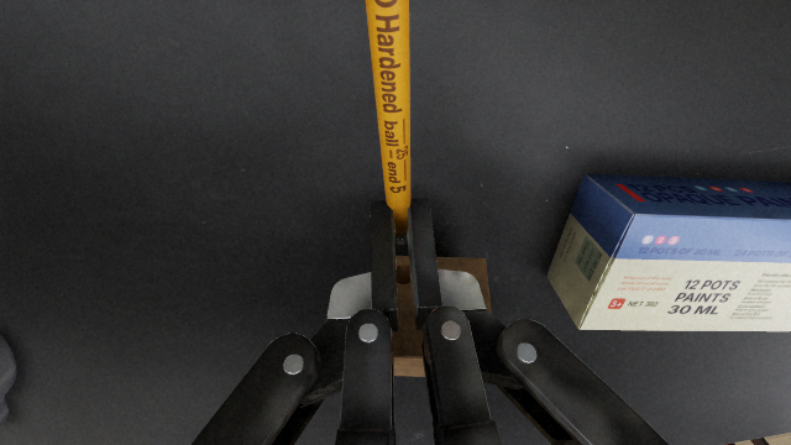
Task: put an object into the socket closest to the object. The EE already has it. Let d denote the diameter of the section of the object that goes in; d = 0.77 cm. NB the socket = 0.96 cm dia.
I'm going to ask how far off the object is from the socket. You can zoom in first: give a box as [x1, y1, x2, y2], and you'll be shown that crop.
[310, 170, 460, 320]
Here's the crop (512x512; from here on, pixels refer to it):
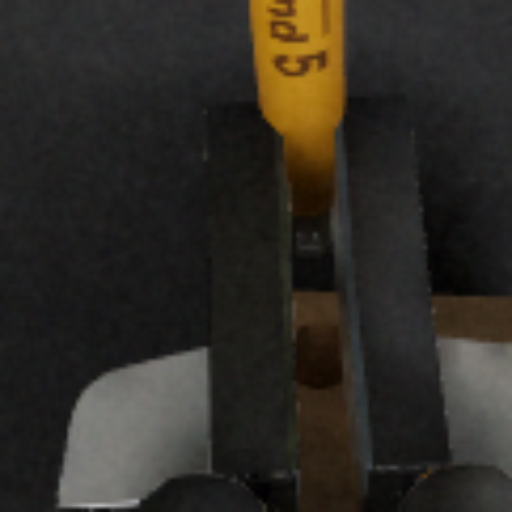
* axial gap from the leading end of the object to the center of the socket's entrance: 33 mm
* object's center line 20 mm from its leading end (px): [303, 135]

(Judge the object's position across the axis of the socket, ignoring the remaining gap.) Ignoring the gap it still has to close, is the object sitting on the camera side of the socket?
Yes

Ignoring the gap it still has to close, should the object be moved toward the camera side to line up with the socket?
No
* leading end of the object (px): [309, 240]

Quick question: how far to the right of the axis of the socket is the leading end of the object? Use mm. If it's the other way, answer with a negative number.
-2

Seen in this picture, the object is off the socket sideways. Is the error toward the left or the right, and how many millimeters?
Toward the left, 2 mm
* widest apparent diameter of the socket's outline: 74 px
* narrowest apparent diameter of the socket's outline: 67 px
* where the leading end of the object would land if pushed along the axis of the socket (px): [303, 368]

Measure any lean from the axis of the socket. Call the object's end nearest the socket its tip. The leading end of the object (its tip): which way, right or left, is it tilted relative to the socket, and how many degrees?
Right, 3°

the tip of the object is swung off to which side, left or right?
right
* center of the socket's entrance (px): [319, 355]
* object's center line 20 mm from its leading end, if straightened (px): [315, 134]
